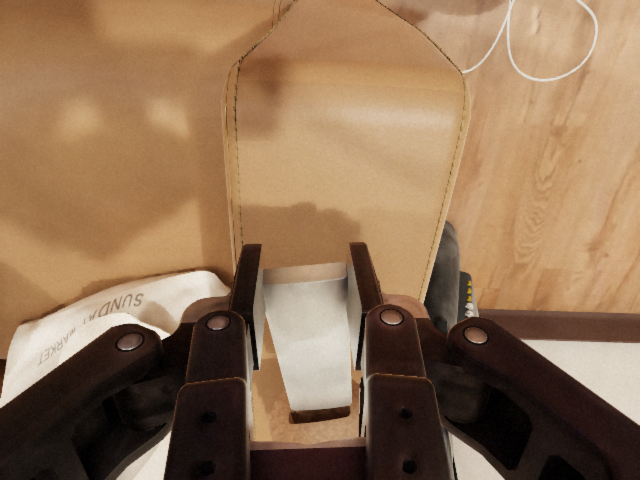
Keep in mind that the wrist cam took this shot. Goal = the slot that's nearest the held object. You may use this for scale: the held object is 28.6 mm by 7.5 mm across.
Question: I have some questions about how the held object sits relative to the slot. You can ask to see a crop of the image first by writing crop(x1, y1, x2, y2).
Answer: crop(170, 180, 440, 450)
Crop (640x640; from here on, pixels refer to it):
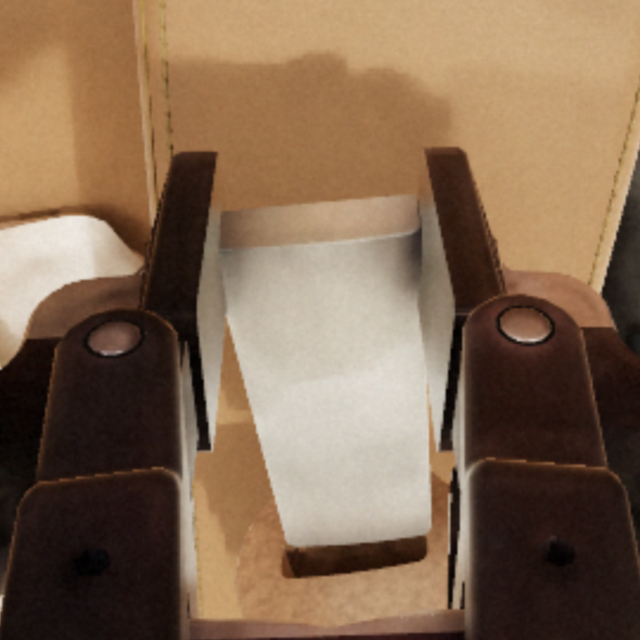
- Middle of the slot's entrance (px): [353, 553]
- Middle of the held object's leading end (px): [358, 525]
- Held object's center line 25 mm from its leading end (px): [349, 463]
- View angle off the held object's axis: 25°
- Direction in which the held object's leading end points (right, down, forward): [0.07, 0.72, 0.69]
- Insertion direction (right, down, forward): [0.20, 0.83, 0.53]
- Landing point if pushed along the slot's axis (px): [362, 540]
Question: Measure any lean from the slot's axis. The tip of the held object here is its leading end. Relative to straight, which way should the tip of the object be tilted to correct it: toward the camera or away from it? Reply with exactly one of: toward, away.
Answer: toward
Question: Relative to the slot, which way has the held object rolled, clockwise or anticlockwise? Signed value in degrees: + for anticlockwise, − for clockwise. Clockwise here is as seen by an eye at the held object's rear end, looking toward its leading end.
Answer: 1
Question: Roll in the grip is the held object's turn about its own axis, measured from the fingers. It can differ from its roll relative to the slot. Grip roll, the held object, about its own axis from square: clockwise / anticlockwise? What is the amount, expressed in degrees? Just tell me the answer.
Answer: 1° anticlockwise
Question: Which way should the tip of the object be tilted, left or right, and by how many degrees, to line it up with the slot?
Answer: Right, 4 degrees
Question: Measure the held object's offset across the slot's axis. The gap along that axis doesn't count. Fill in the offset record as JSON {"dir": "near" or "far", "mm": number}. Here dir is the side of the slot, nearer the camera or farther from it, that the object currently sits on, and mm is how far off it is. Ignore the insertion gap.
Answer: {"dir": "far", "mm": 2.0}
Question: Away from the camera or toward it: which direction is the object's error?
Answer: Away from the camera.
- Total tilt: 13°
